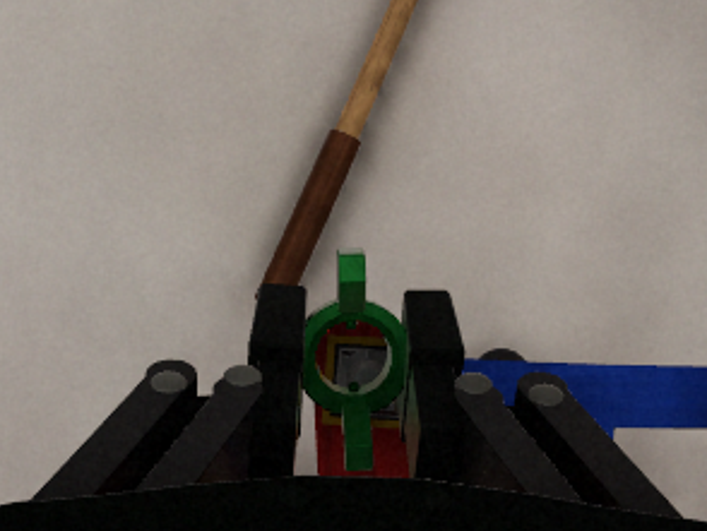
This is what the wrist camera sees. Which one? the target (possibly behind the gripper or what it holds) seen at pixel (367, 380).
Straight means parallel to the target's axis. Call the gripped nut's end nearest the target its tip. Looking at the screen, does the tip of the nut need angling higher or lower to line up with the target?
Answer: Lower
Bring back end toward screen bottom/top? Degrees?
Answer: Toward screen top, 7°
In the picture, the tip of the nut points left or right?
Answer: left
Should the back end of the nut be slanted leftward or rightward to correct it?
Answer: It should be slanted leftward.
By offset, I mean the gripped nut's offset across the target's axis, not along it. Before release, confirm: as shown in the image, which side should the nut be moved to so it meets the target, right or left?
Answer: Right
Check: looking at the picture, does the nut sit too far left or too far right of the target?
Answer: Too far left
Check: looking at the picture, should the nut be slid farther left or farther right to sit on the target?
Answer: Farther right
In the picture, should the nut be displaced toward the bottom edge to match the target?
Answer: Yes
